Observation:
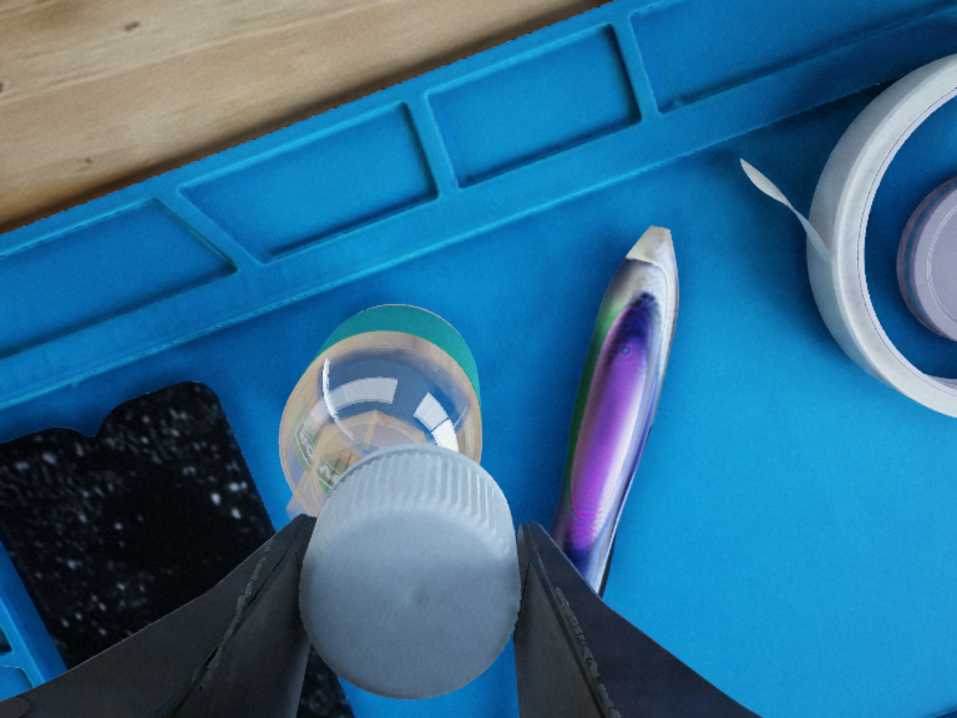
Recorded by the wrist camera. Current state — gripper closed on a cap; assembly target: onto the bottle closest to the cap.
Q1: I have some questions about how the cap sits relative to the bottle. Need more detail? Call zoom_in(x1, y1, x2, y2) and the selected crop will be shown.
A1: zoom_in(190, 200, 650, 660)
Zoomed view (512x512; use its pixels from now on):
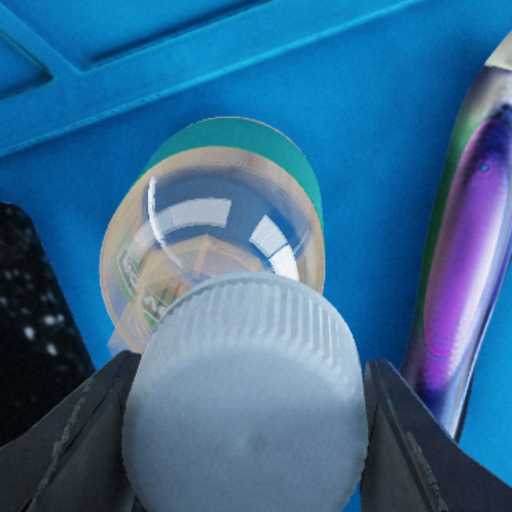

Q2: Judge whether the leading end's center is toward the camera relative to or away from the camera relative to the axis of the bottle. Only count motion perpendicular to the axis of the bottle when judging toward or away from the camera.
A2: Toward

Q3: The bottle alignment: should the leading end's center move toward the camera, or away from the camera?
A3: Away

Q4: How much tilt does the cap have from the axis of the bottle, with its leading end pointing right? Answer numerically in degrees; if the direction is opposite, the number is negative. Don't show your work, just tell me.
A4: 0

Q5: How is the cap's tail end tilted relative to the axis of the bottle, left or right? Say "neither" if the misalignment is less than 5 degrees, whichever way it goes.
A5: neither

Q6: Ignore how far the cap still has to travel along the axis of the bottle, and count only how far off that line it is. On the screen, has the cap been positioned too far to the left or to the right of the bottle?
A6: It has been positioned too far to the right.

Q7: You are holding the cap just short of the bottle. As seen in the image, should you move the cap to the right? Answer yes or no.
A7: No

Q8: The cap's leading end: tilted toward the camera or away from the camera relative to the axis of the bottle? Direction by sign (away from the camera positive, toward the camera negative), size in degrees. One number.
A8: 0
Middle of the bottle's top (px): (191, 349)
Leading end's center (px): (251, 374)
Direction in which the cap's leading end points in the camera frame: [-0.02, -0.22, 0.98]
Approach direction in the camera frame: [-0.02, -0.22, 0.98]
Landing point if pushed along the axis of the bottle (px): (255, 341)
